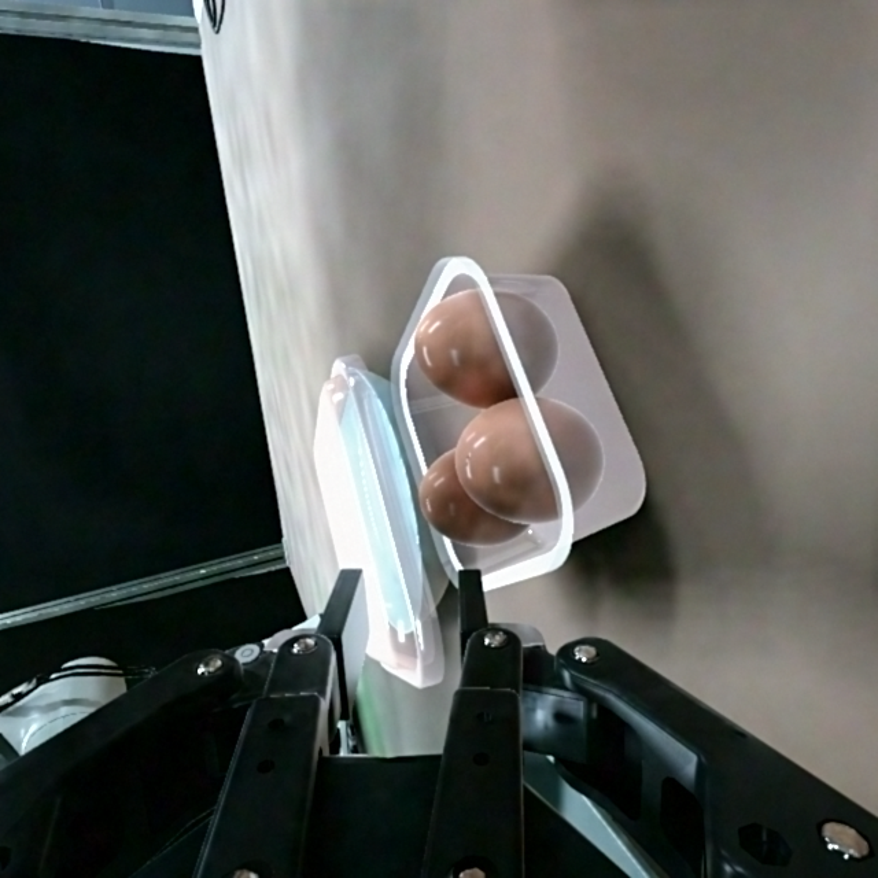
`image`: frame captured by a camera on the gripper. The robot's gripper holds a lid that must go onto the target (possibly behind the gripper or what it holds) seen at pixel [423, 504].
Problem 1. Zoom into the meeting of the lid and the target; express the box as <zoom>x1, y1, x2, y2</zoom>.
<zoom>210, 310, 670, 770</zoom>
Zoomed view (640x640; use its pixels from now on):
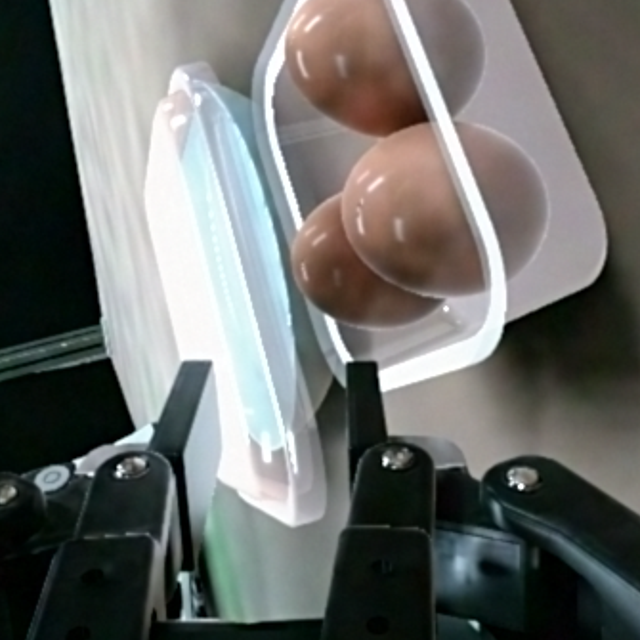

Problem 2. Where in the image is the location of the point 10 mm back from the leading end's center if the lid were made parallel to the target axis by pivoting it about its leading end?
(195, 308)

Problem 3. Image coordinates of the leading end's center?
(233, 298)

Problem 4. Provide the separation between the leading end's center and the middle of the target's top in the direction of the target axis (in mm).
17.7 mm

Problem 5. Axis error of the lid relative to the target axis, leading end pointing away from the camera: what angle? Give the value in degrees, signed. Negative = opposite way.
-4

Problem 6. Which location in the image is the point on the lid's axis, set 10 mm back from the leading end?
(195, 308)

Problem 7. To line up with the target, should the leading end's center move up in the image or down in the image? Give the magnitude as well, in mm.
up, 2.9 mm

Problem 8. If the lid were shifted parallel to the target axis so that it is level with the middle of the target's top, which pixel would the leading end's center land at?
(296, 281)

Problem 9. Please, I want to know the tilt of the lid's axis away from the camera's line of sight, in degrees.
80°

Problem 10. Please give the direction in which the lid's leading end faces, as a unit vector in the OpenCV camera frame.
[0.93, -0.20, 0.32]
